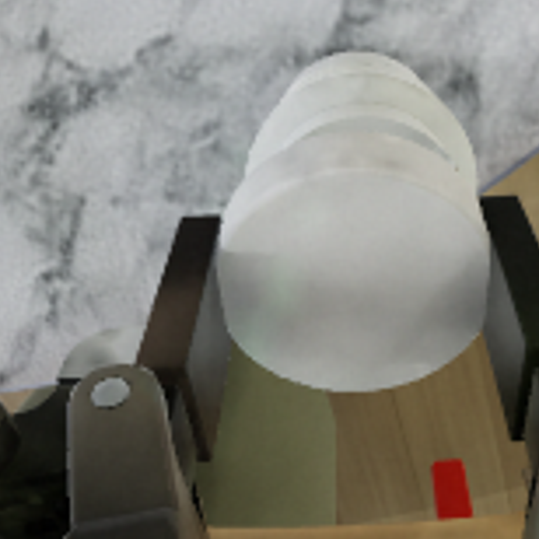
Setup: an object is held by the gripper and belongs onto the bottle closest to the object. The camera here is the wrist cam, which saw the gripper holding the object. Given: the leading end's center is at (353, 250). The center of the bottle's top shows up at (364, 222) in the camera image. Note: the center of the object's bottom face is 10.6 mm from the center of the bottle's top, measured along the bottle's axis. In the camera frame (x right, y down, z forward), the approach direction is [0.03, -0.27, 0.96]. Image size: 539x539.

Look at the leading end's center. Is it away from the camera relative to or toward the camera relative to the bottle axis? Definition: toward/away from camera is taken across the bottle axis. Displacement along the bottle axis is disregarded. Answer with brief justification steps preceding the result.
Leading end at (353, 250), bottle at (364, 222)
Gap along the axis ≈ 10.6 mm
Pushed straight on, it lands at (353, 230)
Its miss has a component of 8.0 px away from the camera
Scale that way ≈ 4.98 px/mm
Offset = 8.0 / 4.98 = 1.6 mm
So: away
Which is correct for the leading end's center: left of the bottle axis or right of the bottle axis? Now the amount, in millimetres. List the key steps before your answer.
Leading end at (353, 250), bottle at (364, 222)
Gap along the axis ≈ 10.6 mm
Pushed straight on, it lands at (353, 230)
Its miss has a component of 12.0 px left
Scale that way ≈ 5.26 px/mm
Offset = 12.0 / 5.26 = 2.3 mm
So: left, 2.3 mm
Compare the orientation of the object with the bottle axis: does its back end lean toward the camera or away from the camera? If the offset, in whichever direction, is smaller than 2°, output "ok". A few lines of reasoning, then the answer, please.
Leading end at (353, 250)
10 mm back along its center line: (354, 286)
If it were straight, that would be at (354, 272)
The difference has a component of 14.8 px away from the camera
At about 5.63 px/mm, that's 14.8 / 5.63 = 2.6 mm
Its back end leans asin(2.6 / 10) = 15° that way, so its leading end points toward the camera
So: away
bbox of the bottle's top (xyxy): [259, 117, 470, 317]
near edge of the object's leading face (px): (346, 129)
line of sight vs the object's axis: 36°
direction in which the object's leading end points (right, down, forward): [0.02, -0.52, 0.86]
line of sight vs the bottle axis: 18°
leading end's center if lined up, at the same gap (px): (366, 241)
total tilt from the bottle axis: 15°
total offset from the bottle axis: 2.8 mm
